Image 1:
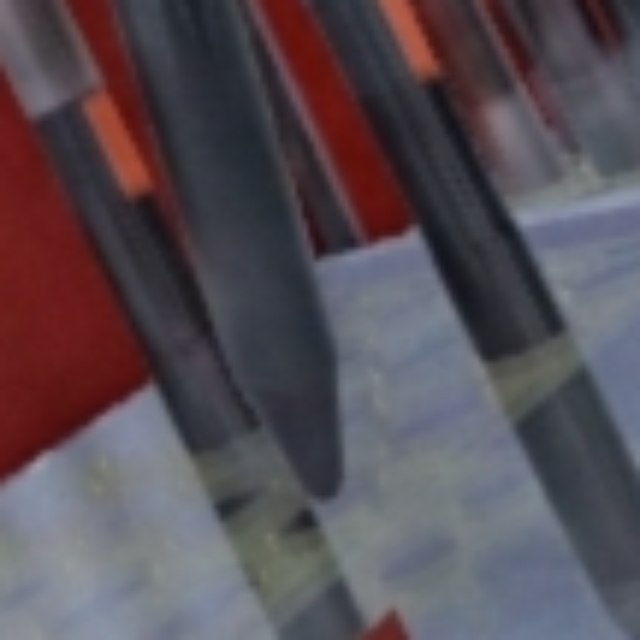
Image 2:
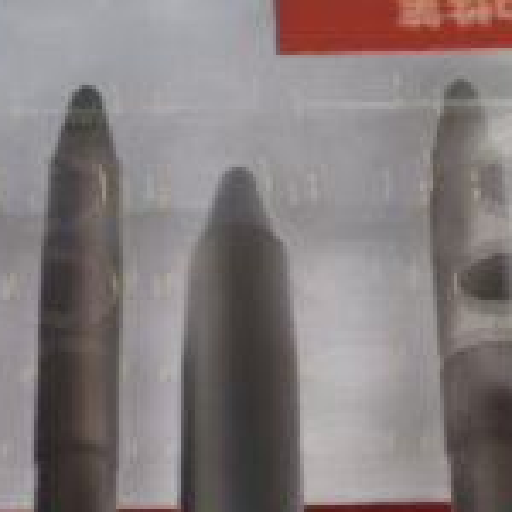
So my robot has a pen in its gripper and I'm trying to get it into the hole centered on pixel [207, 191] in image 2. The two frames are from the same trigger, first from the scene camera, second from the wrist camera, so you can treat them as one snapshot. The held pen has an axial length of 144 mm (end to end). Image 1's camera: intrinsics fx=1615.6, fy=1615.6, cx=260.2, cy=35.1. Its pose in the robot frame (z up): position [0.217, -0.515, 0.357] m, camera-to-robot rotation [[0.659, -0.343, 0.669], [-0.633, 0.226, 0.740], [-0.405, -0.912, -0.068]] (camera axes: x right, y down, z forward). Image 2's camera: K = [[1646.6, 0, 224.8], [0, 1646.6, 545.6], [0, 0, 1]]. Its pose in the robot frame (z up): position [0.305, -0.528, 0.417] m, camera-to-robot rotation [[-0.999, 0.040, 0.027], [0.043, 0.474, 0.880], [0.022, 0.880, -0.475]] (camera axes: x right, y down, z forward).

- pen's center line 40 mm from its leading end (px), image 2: (240, 475)
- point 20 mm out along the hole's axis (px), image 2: (211, 347)
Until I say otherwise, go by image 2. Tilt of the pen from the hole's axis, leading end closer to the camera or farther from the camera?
farther
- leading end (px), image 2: (237, 175)
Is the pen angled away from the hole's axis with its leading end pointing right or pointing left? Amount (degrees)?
right, 1 degree
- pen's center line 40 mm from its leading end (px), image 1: (201, 93)
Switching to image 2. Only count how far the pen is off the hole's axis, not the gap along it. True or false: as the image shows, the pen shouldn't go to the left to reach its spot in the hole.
False
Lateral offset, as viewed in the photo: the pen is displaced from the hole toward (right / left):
Right
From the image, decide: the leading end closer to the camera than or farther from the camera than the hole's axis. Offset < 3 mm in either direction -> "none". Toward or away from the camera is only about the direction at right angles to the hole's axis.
closer
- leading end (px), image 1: (327, 495)
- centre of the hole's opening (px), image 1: (324, 501)
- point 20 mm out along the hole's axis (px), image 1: (240, 315)
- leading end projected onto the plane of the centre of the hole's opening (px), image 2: (237, 156)
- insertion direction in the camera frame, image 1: [0.41, 0.91, 0.07]
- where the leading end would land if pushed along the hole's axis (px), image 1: (338, 519)
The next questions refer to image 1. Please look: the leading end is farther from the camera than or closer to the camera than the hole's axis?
closer
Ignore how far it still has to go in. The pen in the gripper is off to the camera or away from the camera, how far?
To the camera, 6.1 mm.
